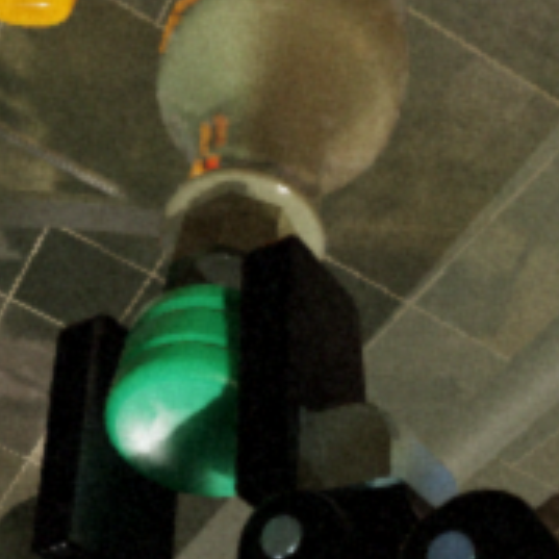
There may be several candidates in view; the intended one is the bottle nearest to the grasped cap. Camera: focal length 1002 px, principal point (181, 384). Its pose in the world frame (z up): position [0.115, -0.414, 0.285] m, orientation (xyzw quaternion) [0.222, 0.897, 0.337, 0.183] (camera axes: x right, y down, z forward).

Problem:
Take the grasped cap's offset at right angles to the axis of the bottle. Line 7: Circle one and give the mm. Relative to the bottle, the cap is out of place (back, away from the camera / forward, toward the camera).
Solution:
Back, away from the camera, 1.7 mm

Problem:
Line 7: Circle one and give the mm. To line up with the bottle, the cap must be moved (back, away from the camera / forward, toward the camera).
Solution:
Forward, toward the camera, 1.7 mm

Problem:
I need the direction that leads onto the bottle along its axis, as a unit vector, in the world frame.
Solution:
[0.00, 0.00, -1.00]

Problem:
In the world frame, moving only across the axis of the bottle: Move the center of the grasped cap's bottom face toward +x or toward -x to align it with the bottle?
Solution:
-x

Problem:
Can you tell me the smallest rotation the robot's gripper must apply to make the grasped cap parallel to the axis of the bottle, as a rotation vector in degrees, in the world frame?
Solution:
[0, 0, 0]

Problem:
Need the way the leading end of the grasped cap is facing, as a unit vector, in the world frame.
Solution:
[0.00, 0.00, -1.00]

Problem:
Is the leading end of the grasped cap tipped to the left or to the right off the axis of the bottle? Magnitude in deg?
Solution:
right, 0.1°
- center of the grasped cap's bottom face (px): (217, 353)
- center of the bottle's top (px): (227, 301)
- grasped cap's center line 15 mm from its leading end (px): (200, 428)
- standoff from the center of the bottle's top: 9.7 mm
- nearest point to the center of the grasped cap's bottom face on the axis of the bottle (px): (217, 344)
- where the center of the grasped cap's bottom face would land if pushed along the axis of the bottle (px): (227, 310)
